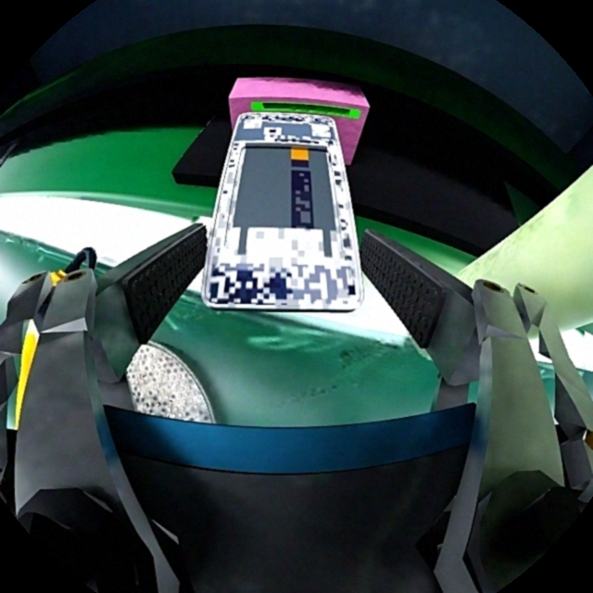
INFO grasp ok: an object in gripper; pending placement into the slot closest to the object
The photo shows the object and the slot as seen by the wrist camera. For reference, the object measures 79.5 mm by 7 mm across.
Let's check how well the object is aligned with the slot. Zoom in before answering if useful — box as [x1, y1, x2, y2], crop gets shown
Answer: [110, 20, 430, 340]
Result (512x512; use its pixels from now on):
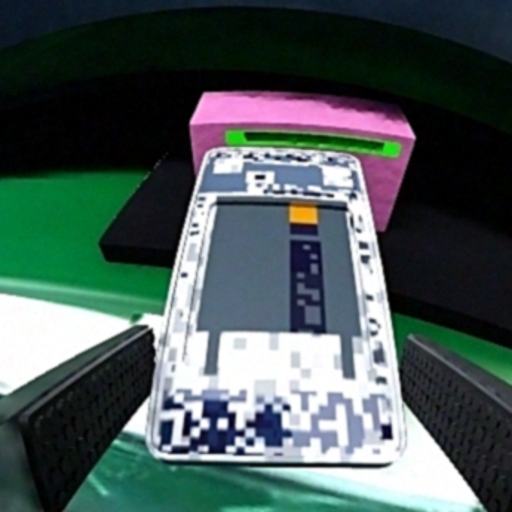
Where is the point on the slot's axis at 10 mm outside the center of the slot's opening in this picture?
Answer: [315, 147]
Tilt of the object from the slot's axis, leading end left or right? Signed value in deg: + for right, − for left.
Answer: 0
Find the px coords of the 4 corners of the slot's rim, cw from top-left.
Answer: [244, 132], [384, 142], [381, 153], [244, 143]
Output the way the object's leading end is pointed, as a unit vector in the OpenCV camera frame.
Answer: [-0.01, -0.95, 0.32]
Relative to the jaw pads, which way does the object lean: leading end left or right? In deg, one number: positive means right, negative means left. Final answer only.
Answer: -1
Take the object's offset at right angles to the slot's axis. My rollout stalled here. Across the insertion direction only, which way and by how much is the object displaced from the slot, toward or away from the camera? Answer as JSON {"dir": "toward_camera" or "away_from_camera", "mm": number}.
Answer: {"dir": "toward_camera", "mm": 4}
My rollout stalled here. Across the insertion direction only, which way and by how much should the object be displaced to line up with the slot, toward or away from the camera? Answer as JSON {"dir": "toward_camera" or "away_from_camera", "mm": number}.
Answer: {"dir": "away_from_camera", "mm": 4}
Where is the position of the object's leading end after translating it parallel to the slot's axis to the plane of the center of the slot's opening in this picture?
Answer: [283, 135]
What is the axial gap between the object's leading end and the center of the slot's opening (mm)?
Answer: 23 mm
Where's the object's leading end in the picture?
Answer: [282, 153]
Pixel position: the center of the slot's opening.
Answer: [314, 140]
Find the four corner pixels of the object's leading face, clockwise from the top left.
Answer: [213, 147], [351, 154], [349, 164], [214, 158]
